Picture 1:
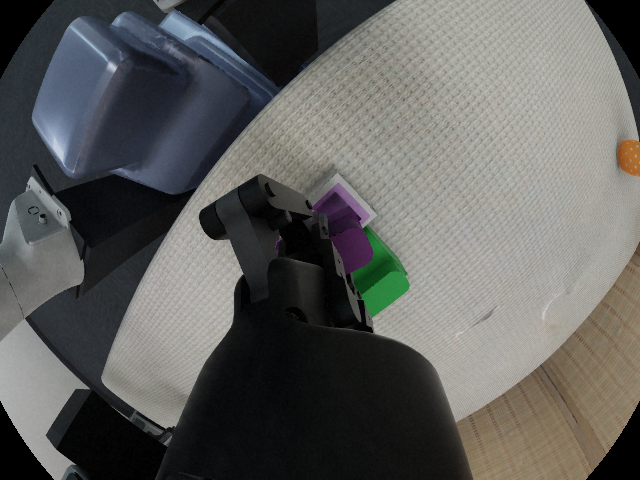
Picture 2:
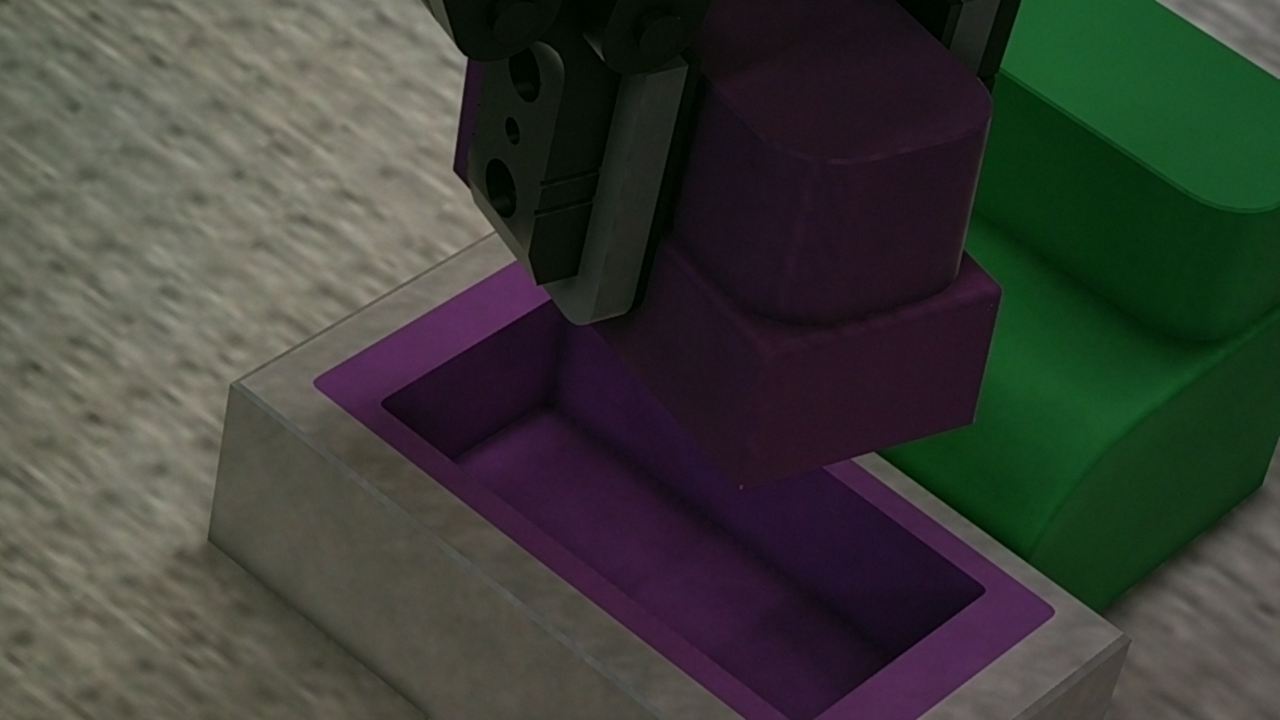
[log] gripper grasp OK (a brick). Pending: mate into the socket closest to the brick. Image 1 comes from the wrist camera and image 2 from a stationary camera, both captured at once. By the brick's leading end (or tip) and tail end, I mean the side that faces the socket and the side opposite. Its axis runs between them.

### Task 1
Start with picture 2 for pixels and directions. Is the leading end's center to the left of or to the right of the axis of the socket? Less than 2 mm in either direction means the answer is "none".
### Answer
Left

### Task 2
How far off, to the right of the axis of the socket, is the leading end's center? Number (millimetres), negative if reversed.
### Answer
-2.7

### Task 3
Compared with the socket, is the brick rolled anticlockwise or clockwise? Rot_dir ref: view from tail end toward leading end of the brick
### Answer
Clockwise

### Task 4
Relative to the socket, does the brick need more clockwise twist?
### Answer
No.

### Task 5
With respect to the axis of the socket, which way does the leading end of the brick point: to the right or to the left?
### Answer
Right

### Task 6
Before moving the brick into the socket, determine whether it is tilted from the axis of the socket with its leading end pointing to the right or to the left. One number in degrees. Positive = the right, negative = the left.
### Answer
3

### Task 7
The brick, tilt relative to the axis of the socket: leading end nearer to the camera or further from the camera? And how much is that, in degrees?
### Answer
Nearer, 4°

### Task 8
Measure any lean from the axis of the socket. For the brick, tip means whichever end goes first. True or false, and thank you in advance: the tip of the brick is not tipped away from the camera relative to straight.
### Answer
True
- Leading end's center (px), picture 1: x=321, y=241
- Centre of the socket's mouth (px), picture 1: x=321, y=230
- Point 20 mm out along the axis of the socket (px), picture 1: x=321, y=238
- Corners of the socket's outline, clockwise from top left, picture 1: x=282, y=241, x=335, y=191, x=362, y=219, x=309, y=265
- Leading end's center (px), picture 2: x=706, y=291
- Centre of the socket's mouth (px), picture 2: x=681, y=496
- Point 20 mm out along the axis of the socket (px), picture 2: x=712, y=369
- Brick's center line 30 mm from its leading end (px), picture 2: x=744, y=68
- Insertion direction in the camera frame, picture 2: [-0.17, 0.73, 0.66]
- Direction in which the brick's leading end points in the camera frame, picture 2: [-0.13, 0.79, 0.60]
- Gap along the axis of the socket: 31.3 mm
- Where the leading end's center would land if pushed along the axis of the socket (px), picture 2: x=658, y=492
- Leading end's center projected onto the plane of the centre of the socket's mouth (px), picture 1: x=321, y=227
